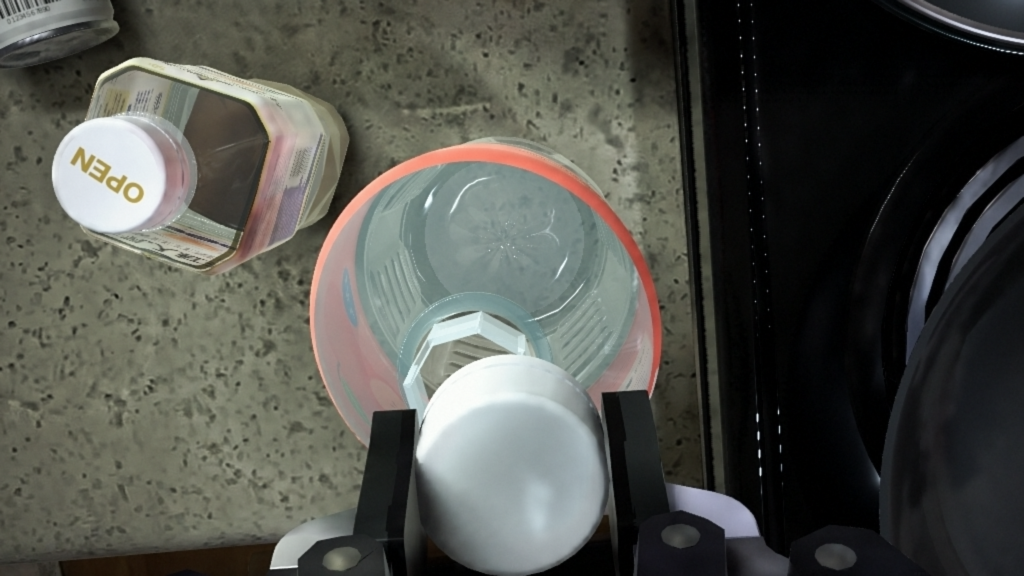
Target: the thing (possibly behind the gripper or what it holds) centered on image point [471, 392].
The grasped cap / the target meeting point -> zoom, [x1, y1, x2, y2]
[290, 216, 650, 576]
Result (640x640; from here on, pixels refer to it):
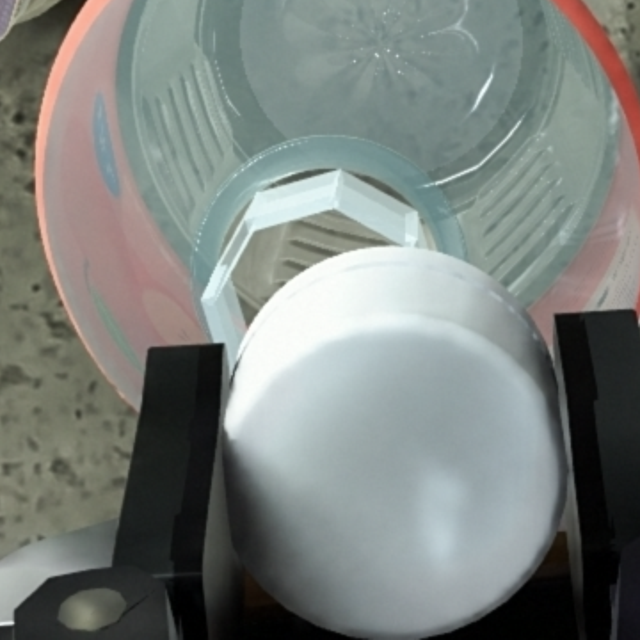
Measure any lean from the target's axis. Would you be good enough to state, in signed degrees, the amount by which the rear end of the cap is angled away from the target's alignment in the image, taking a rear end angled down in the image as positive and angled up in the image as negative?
+4°
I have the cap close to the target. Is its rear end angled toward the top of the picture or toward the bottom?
Bottom
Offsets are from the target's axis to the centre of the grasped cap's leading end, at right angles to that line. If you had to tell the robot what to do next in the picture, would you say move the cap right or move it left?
I'd say move it left.
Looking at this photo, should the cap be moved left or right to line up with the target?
It should be moved left.
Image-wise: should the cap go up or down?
Up
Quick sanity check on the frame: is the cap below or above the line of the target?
Below
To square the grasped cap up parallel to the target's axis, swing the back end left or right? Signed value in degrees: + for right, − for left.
1
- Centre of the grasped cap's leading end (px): (394, 402)
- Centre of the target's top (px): (322, 313)
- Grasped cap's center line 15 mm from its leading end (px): (389, 460)
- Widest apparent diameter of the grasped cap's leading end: 328 px
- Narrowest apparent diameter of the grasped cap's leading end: 308 px
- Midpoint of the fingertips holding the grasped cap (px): (398, 413)
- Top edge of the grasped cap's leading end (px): (393, 244)
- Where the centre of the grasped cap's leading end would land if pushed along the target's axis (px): (396, 338)
